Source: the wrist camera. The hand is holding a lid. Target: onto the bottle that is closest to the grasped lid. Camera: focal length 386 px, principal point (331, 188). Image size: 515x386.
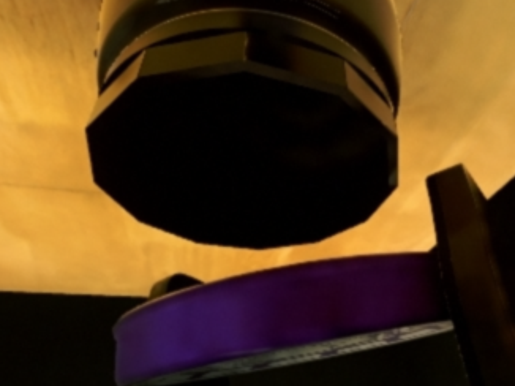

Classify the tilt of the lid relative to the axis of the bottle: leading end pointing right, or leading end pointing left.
Left
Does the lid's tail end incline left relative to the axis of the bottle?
No
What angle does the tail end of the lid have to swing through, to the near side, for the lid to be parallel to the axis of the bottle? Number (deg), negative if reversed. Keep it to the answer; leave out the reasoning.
9
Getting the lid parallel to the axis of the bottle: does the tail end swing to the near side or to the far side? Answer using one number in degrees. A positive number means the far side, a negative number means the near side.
-9
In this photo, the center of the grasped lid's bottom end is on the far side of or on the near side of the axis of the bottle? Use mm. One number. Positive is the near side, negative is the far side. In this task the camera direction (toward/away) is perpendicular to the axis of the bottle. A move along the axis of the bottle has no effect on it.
-12.1
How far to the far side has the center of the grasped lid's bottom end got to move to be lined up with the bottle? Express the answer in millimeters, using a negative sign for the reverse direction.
-12.1
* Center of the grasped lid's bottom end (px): (304, 305)
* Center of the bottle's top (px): (254, 184)
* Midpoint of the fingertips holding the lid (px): (304, 224)
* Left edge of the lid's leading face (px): (124, 334)
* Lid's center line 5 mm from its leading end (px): (308, 331)
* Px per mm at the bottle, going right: 5.1
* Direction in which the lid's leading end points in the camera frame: [-0.18, -0.89, 0.42]
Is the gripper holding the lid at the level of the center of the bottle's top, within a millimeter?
No
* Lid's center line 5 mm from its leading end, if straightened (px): (305, 330)
